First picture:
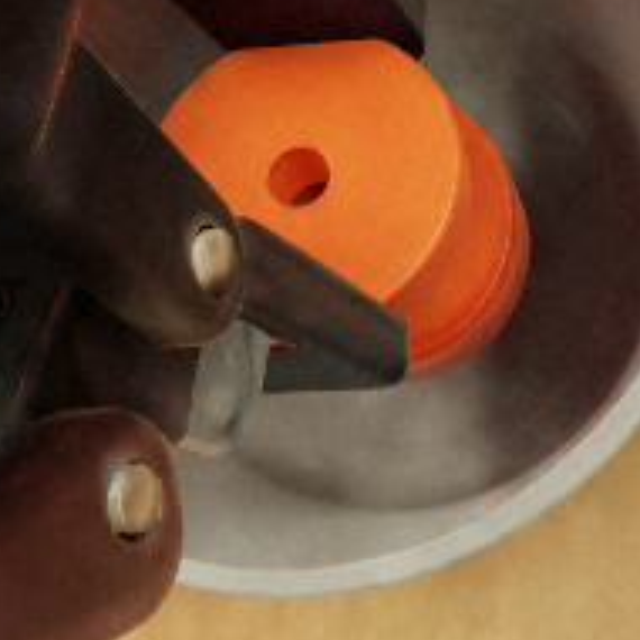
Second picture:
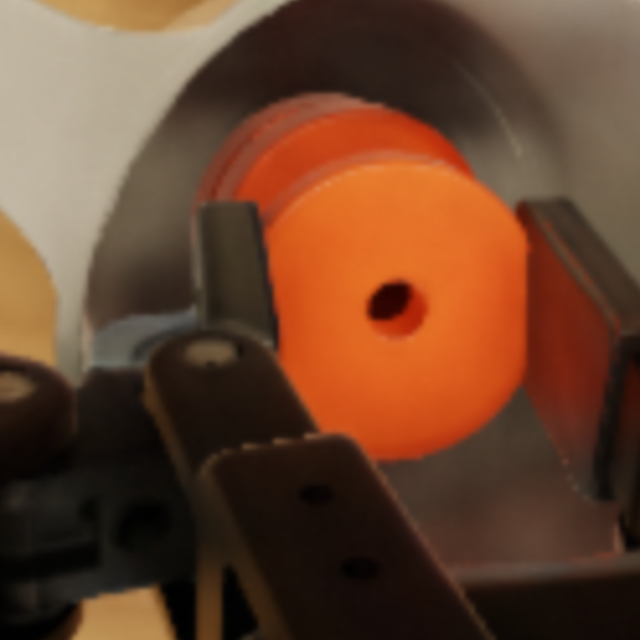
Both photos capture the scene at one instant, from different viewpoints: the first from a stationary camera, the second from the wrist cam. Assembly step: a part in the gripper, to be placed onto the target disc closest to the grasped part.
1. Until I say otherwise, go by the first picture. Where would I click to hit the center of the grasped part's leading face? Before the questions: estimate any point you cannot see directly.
(314, 208)

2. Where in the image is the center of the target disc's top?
(366, 225)

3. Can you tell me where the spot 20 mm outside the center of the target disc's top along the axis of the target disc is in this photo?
(321, 183)

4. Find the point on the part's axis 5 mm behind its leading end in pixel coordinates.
(304, 192)

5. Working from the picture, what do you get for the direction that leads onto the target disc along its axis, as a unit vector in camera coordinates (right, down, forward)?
[0.33, 0.10, 0.94]

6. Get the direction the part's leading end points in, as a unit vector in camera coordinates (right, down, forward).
[0.28, 0.25, 0.93]

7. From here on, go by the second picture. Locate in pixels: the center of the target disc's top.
(359, 249)

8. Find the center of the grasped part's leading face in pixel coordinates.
(380, 297)

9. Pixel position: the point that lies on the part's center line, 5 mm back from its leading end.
(387, 305)

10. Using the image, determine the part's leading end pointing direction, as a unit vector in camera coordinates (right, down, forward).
[-0.05, -0.01, 1.00]

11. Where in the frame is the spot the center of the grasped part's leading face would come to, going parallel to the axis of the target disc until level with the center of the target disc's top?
(358, 279)

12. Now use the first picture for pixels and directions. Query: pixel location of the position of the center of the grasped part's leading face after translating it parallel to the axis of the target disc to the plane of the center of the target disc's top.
(335, 226)

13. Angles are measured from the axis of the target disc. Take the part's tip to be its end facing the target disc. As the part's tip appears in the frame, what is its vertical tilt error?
Tip tilted down

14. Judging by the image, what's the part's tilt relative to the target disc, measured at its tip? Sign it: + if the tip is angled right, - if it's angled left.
-3.1°

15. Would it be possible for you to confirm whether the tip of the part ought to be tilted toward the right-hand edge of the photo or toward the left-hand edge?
It ought to be tilted toward the right-hand edge.

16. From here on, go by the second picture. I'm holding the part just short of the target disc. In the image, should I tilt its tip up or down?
Up

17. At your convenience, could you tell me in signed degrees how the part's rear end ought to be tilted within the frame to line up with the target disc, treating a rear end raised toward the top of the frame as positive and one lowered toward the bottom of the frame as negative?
-2.9°
